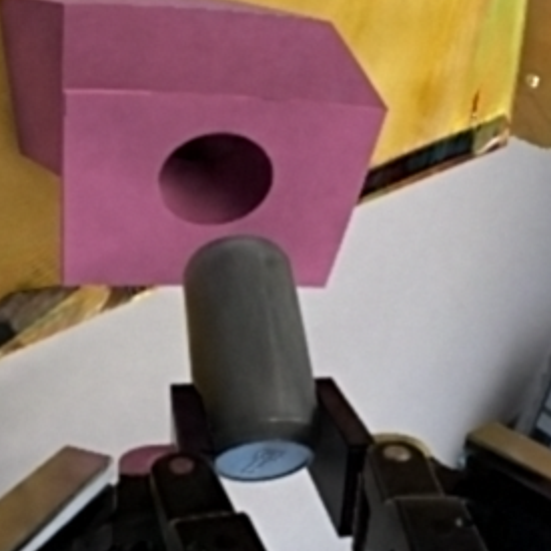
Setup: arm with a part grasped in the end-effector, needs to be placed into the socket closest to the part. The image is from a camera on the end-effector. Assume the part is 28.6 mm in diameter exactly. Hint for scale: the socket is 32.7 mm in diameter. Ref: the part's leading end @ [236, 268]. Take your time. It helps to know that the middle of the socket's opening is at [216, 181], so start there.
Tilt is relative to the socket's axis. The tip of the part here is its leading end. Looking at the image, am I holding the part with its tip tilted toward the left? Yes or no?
No
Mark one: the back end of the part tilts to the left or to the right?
left
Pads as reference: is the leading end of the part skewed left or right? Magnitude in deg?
0°
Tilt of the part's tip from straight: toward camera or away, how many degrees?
Toward, 6°
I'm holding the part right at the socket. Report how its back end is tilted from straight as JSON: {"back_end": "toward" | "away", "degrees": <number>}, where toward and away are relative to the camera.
{"back_end": "away", "degrees": 6}
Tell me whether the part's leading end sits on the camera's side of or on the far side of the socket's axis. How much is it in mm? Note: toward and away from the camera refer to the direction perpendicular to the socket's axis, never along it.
8.0 mm to the far side
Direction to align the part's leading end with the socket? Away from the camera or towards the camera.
towards
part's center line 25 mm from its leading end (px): [248, 350]
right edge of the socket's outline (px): [272, 167]
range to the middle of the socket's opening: 20.2 cm
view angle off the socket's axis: 39°
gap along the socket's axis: 27.2 mm
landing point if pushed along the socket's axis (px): [220, 202]
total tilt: 7°
